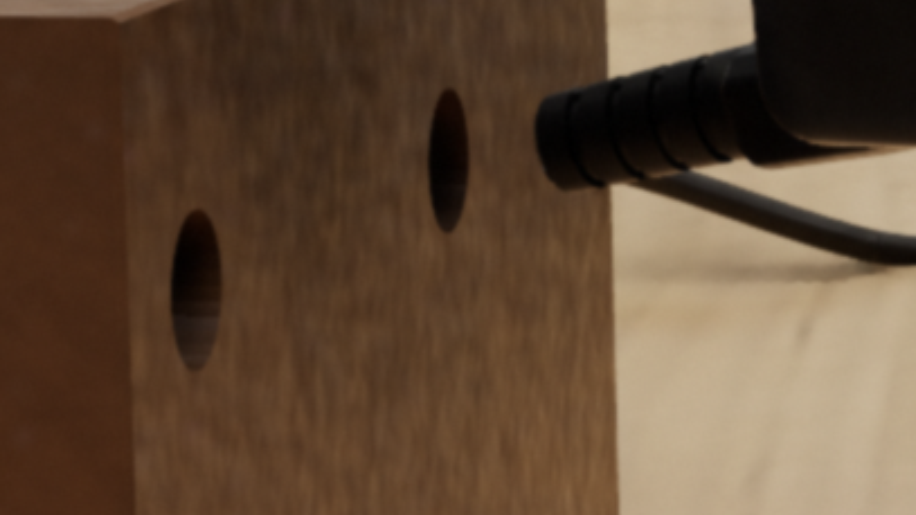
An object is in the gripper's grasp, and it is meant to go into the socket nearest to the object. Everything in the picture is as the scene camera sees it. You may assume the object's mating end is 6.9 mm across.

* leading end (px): [556, 145]
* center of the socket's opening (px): [448, 160]
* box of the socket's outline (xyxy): [428, 88, 468, 233]
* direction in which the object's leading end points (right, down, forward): [-0.81, 0.21, 0.55]
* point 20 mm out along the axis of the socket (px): [758, 165]
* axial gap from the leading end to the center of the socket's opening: 7.6 mm
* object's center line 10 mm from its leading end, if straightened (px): [712, 147]
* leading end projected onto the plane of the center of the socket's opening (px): [438, 143]
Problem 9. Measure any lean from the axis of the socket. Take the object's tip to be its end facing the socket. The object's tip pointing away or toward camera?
away
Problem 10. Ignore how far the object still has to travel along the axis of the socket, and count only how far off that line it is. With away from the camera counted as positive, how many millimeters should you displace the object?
2.4 mm
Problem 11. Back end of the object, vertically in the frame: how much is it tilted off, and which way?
12°, up
